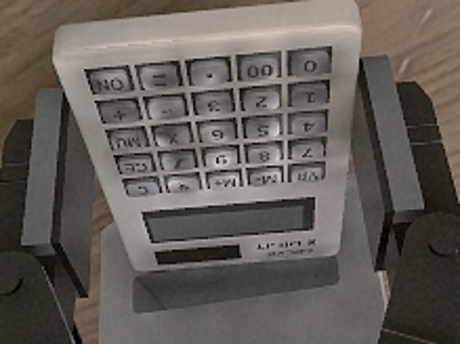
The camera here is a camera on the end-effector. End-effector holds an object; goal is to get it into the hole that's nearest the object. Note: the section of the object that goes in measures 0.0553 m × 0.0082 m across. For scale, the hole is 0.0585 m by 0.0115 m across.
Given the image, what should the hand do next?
Swing the object's back end 10° left and 4° toward the bottom of the picture, pivoting on its leading end. Move the object 2.8 mm left and 4.8 mm toward the bottom of the picture. Then guide it straight in.
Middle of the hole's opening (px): [232, 280]
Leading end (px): [235, 252]
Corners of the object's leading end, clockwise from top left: [135, 248], [334, 231], [338, 257], [135, 273]
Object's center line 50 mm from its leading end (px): [220, 145]
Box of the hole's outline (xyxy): [132, 245, 340, 315]
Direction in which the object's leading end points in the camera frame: [0.08, 0.53, 0.84]
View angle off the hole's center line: 26°
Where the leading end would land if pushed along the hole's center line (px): [241, 263]
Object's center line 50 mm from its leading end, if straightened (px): [179, 161]
